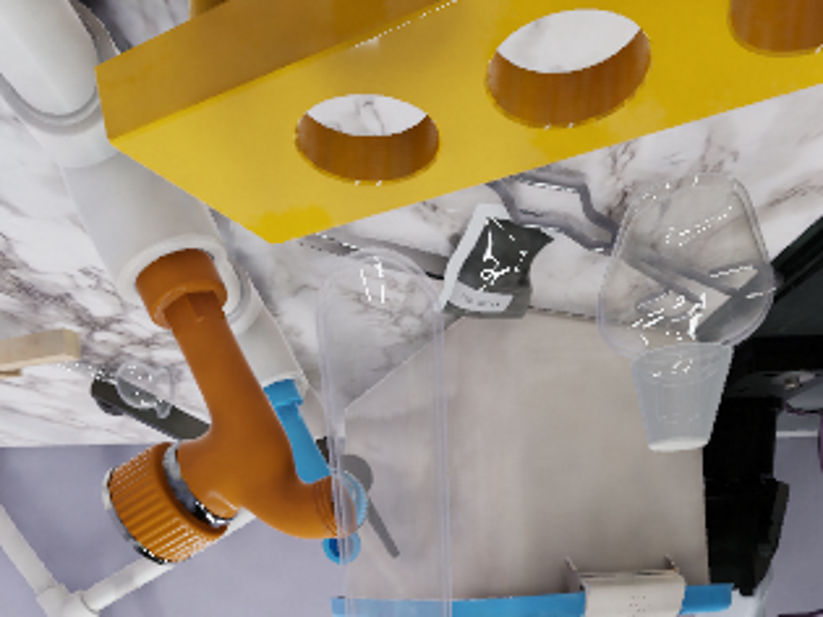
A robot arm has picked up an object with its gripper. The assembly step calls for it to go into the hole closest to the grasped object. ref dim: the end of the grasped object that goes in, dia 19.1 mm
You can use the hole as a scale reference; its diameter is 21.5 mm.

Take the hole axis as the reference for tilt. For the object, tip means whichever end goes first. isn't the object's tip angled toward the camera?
yes
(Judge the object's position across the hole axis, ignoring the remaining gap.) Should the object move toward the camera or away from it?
away
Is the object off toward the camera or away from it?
toward
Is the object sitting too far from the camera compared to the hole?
No
